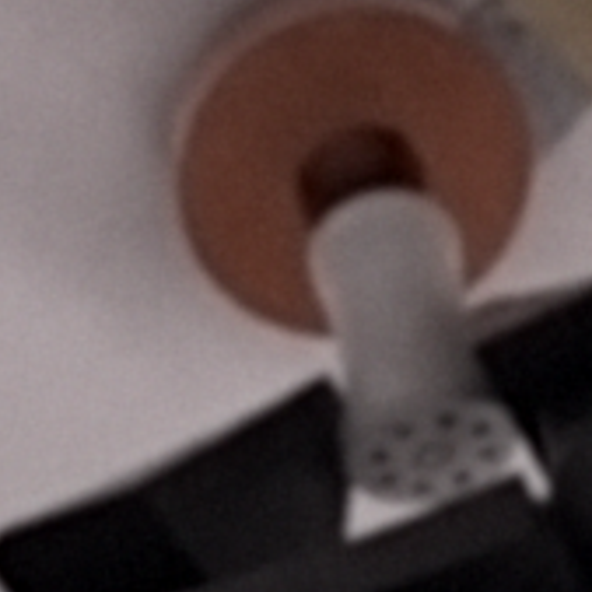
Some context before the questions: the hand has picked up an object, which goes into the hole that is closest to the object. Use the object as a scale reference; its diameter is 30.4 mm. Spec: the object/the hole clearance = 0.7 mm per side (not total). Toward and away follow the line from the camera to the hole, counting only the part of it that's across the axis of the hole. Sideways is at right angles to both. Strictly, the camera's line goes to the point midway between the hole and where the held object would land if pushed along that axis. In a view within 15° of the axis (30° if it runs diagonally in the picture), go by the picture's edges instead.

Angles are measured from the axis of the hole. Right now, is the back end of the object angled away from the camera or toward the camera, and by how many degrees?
Away from the camera, 11.7 degrees
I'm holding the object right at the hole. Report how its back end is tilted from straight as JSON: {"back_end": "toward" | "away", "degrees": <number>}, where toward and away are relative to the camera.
{"back_end": "away", "degrees": 11.7}
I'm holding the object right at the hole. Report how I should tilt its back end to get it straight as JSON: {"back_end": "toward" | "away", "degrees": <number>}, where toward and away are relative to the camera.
{"back_end": "toward", "degrees": 11.7}
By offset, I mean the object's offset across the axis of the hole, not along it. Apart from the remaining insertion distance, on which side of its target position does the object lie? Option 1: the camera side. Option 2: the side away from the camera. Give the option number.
1
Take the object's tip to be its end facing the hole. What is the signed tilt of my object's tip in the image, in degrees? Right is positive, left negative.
7.5°
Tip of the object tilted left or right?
Right
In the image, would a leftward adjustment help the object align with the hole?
No
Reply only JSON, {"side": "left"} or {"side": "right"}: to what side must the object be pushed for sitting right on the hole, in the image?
{"side": "right"}
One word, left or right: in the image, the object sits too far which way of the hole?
left
